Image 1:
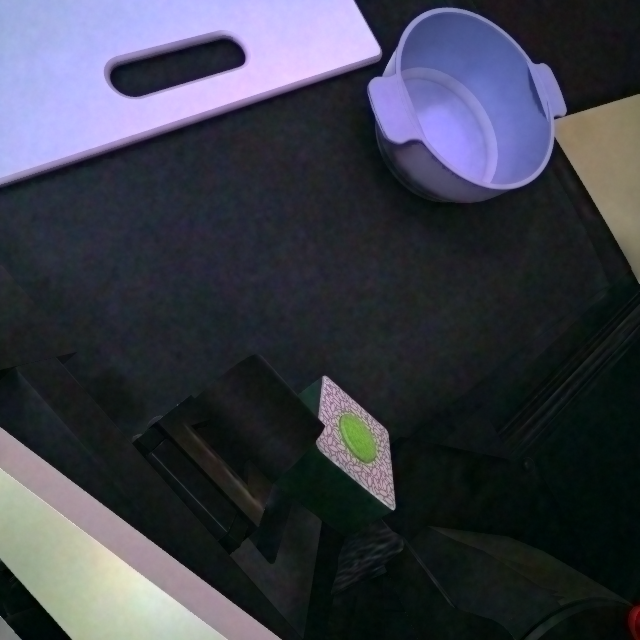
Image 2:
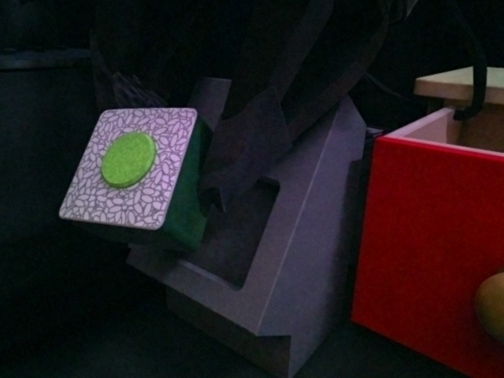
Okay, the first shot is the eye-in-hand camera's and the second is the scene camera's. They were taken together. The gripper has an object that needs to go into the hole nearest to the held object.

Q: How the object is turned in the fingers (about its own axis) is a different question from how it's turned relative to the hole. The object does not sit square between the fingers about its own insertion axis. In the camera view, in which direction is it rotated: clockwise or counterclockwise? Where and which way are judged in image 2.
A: Counterclockwise

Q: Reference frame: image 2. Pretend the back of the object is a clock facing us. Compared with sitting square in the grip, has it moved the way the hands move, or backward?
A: It has moved backward, 16.2°.

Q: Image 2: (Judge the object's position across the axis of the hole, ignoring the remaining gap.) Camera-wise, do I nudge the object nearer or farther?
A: nearer

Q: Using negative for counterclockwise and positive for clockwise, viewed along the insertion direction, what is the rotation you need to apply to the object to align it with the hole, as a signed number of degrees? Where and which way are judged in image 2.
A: +13.7°

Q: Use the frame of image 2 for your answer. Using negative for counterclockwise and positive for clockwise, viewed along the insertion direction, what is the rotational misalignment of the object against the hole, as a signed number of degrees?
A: -13.7°

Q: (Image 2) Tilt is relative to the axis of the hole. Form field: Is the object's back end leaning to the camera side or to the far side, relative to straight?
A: The back end leans 5.5° to the camera side.

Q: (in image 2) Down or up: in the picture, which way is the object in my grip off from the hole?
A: up

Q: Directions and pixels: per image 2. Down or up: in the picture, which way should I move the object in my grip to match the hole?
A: down

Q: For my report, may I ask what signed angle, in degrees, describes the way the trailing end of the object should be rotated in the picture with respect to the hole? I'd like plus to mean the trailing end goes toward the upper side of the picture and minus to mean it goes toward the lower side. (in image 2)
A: -9.6°

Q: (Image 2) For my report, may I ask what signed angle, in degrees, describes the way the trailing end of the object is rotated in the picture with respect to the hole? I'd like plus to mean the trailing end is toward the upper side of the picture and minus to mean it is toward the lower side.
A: +9.6°
